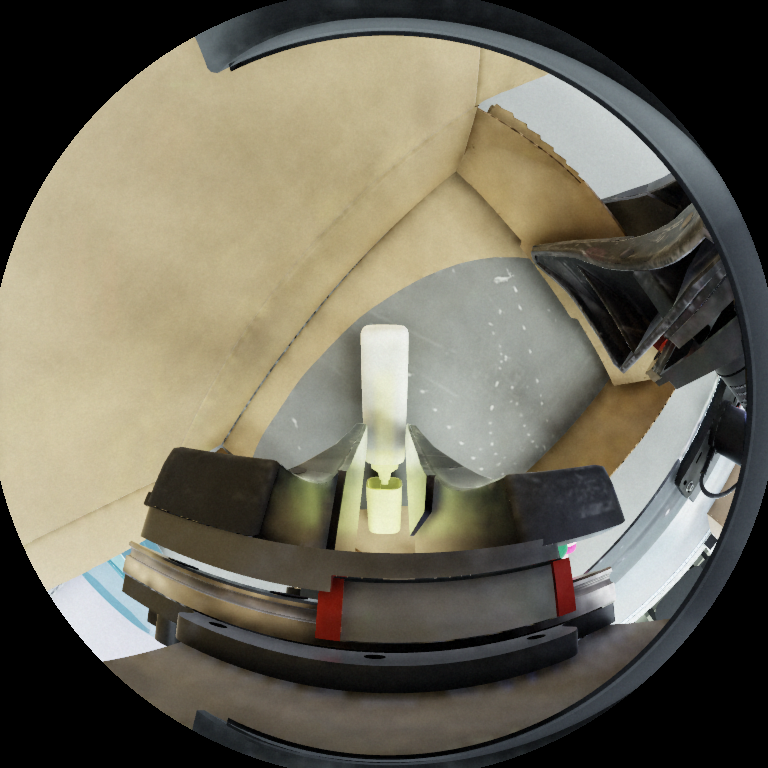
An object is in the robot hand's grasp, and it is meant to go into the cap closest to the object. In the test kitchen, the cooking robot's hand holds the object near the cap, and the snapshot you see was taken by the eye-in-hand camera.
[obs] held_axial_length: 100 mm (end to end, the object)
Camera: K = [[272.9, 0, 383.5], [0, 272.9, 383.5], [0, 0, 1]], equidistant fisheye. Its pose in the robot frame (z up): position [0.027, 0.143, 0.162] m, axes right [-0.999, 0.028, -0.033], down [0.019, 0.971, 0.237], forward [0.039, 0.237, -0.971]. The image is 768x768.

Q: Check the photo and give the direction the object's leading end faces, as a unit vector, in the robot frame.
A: [0.03, 0.99, -0.17]
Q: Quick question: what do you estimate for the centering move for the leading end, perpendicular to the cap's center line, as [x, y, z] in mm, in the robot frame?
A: [0.5, 0.0, -3.5]
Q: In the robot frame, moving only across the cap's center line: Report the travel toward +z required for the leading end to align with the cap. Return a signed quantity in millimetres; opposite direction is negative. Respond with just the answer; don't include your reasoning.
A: -3.5
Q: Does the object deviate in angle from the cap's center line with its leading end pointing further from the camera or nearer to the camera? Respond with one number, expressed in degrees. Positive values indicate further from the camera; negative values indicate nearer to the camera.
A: 9.8
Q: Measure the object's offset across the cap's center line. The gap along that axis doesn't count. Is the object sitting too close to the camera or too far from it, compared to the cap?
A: Too close
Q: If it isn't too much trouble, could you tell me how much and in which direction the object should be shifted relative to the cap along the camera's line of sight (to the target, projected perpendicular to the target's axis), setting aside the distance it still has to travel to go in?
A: 3.6 mm away from the camera
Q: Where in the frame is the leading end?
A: (384, 483)
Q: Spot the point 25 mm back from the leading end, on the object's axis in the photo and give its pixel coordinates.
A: (384, 454)
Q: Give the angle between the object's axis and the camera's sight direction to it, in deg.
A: 45.5
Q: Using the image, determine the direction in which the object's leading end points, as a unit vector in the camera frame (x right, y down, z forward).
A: [0.00, 0.92, 0.40]
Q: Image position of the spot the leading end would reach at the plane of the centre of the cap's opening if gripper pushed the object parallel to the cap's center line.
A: (384, 486)
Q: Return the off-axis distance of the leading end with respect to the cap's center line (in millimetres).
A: 3.6
